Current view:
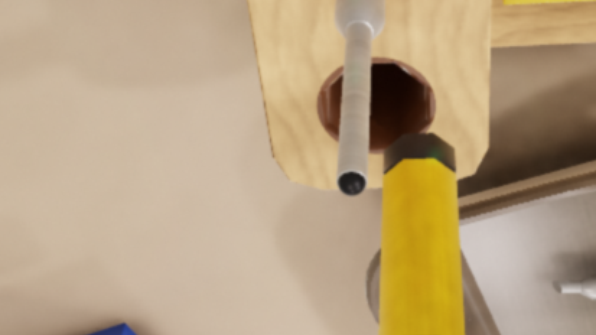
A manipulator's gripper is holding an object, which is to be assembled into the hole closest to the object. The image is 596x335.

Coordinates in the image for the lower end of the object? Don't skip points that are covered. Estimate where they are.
[419, 157]
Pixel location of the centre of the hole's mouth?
[376, 107]
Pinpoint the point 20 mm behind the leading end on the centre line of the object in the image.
[420, 233]
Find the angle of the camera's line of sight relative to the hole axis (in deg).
36.0
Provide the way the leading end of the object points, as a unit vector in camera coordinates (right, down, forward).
[0.04, -0.69, 0.73]
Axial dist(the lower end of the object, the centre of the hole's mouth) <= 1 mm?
No
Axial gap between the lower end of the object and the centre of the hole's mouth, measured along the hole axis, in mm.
21.2 mm
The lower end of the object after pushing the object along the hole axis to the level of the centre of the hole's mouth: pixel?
[417, 90]
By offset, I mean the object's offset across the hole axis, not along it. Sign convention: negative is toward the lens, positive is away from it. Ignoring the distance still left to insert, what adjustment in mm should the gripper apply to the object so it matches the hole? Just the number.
4.0
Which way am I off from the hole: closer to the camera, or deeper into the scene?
Closer to the camera.
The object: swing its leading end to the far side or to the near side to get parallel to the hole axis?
Far side
